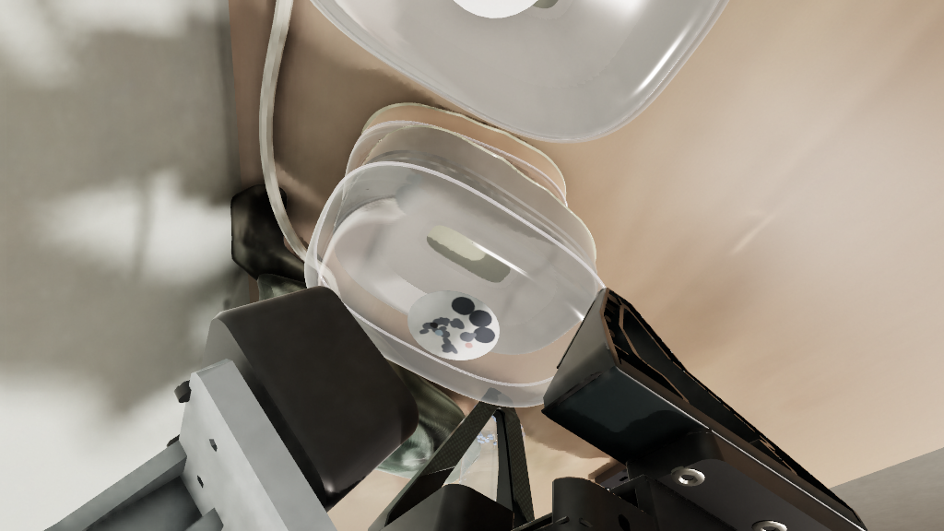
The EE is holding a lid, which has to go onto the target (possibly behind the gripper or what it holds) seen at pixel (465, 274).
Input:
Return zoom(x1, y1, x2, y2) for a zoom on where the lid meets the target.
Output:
zoom(210, 0, 730, 520)
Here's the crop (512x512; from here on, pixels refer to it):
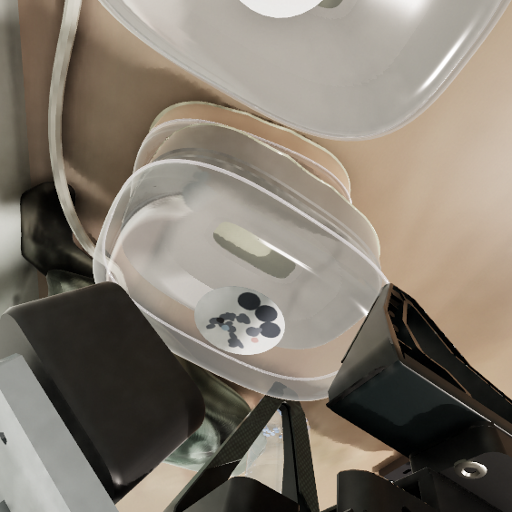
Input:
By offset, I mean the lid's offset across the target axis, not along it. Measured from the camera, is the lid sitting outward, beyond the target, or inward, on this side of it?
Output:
Inward
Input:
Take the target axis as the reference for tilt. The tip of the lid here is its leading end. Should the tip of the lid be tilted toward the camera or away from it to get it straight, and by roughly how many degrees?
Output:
Toward the camera, 2°
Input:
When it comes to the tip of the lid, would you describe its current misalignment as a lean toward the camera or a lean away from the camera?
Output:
Away
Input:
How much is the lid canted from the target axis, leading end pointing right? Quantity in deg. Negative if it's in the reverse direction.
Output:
3
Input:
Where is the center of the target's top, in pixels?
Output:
[251, 270]
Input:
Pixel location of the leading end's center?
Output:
[247, 289]
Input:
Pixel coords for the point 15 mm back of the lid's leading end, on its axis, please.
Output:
[242, 311]
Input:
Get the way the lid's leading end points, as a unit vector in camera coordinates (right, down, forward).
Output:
[0.14, -0.55, 0.83]
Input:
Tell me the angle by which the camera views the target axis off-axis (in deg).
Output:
38
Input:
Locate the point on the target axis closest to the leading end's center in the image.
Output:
[247, 292]
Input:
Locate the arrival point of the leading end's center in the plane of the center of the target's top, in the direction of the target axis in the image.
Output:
[251, 268]
